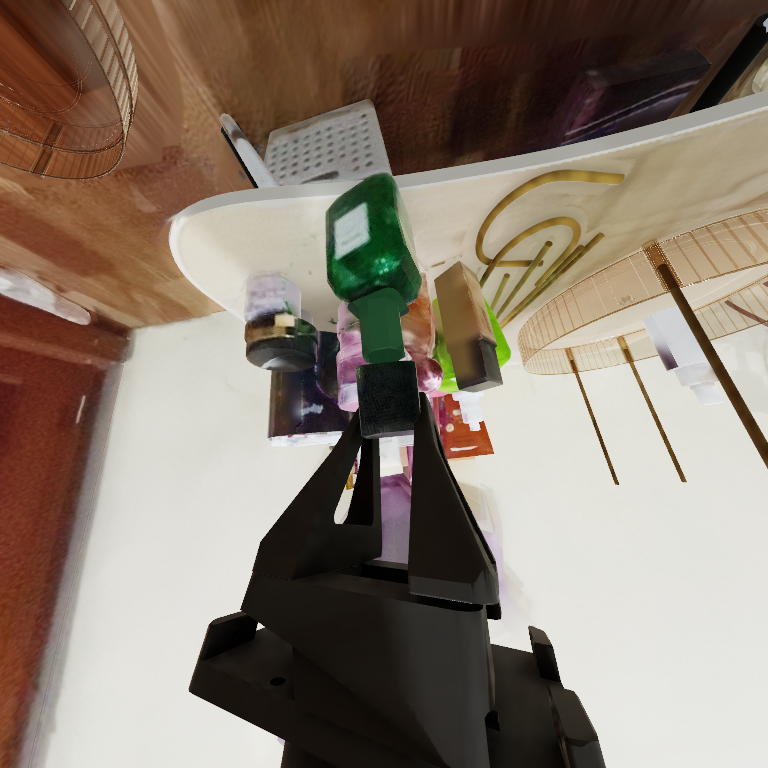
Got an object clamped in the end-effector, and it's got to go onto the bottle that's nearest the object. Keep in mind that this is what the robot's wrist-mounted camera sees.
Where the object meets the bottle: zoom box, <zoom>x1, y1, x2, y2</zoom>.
<zoom>340, 340, 470, 470</zoom>
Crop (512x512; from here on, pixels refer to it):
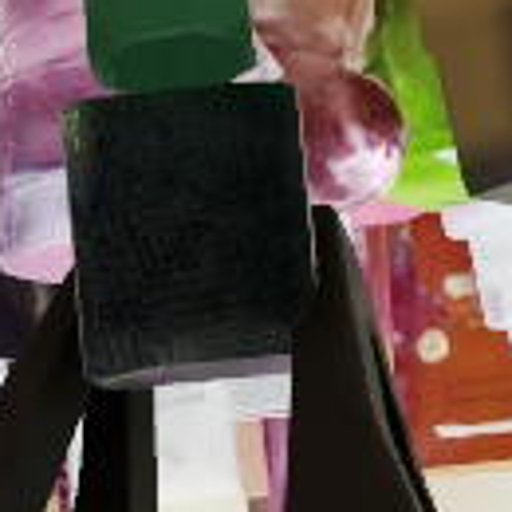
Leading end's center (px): (182, 130)
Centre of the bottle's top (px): (175, 66)
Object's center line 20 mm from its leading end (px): (196, 276)
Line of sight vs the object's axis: 69.6°
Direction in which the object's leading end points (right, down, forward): [-0.09, -0.95, 0.30]
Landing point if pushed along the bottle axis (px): (175, 65)
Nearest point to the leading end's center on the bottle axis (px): (182, 130)
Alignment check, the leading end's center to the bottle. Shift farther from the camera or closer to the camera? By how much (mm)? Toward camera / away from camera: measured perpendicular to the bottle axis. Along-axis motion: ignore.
0.1 mm farther
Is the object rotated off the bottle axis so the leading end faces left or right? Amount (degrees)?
0.8° right
